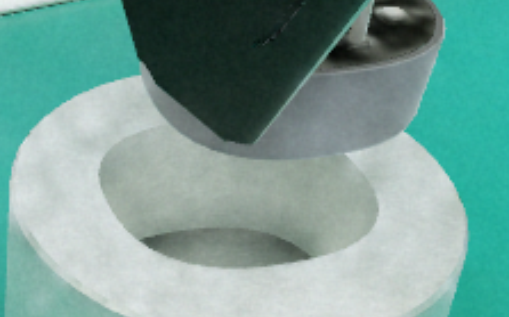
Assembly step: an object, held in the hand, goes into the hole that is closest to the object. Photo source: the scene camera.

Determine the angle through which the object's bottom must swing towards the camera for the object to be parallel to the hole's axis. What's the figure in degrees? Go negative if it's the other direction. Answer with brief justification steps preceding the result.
If it were straight, the object would be seen about 59° from end-on
It's seen about 58° from end-on
Its back end leans 59 - 58 = 1° nearer to the camera, so its bottom points further from the camera
Final answer: +1

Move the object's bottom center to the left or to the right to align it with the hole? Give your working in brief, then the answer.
Bottom at (275, 93), hole at (237, 186)
Gap along the axis ≈ 11.6 mm
Pushed straight in, it lands at (258, 188)
Its miss has a component of 21.5 px to the right
Scale that way ≈ 9.75 px/mm
Offset = 21.5 / 9.75 = 2.2 mm
Final answer: Left

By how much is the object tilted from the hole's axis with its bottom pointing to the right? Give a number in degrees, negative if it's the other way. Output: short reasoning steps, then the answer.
Bottom at (275, 93)
10 mm back along its center line: (292, 4)
If it were straight, that would be at (291, 4)
The difference has a component of 1.1 px to the right
At about 10.76 px/mm, that's 1.1 / 10.76 = 0.1 mm
Its back end leans asin(0.1 / 10) = 1° that way, so its bottom points to the left
Final answer: -1
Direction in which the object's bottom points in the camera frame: [-0.05, 0.80, 0.59]
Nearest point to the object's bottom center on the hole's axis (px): (252, 92)
